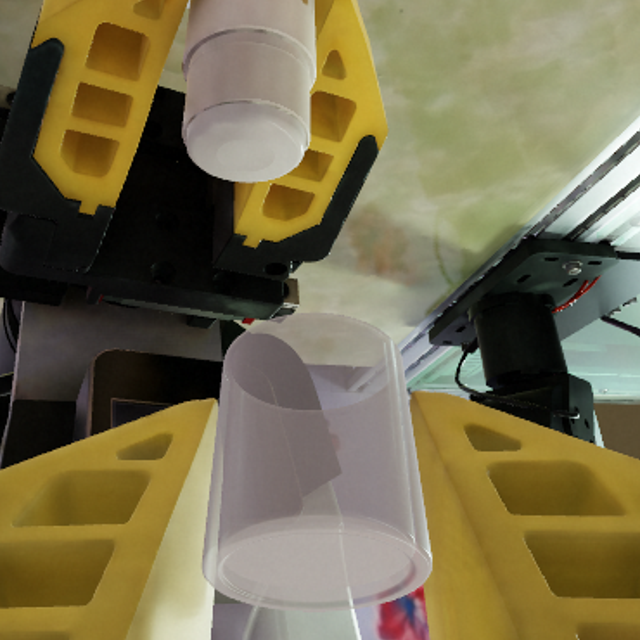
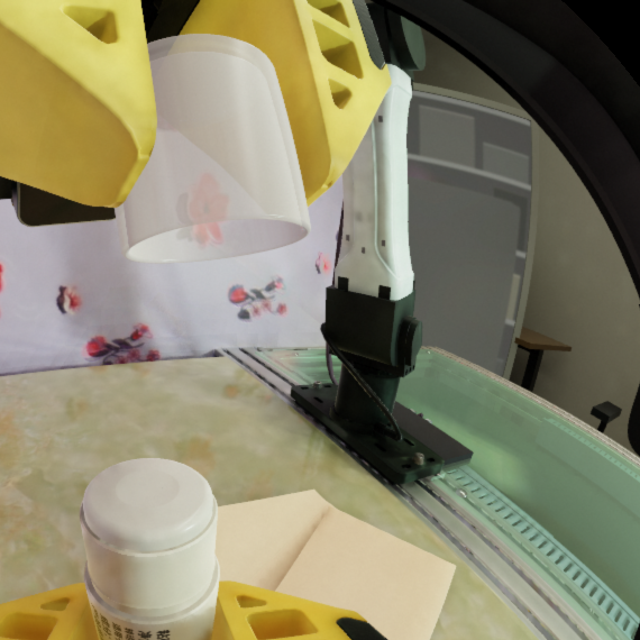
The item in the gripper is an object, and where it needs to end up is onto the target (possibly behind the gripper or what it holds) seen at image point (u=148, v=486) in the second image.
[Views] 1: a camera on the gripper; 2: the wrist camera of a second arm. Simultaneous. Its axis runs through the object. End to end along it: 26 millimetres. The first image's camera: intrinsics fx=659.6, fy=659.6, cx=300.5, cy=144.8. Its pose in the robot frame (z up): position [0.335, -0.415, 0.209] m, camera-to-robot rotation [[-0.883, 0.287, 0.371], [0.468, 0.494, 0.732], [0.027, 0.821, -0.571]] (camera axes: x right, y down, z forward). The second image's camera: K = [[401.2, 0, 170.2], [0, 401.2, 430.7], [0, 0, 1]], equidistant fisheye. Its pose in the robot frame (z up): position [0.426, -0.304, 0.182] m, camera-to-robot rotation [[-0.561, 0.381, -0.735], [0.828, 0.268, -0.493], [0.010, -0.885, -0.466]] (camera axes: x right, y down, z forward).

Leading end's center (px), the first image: (312, 366)
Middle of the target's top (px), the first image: (246, 156)
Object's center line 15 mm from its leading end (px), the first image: (314, 473)
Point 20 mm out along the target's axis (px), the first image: (244, 263)
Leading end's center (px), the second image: (216, 244)
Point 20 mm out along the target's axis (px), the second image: (146, 363)
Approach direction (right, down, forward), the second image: [-0.01, 0.88, 0.47]
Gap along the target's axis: 35.8 mm
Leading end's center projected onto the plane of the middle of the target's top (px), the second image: (205, 472)
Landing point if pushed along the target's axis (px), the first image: (305, 157)
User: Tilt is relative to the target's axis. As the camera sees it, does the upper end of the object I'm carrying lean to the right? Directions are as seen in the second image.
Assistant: No
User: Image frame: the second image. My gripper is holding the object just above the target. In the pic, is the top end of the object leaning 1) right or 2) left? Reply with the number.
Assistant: 2
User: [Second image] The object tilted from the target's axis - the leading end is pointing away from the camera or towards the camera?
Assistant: Towards
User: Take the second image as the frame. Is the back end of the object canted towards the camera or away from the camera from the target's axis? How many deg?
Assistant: 13.6 degrees away
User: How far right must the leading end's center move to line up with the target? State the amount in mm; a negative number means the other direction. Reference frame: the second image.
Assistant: -9.1
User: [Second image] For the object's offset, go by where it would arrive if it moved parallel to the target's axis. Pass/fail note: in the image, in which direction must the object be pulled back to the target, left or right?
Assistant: Left
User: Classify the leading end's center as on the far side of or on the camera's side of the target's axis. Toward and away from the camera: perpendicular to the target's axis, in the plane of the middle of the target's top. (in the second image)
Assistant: Far side
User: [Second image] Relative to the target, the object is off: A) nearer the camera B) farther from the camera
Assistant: B
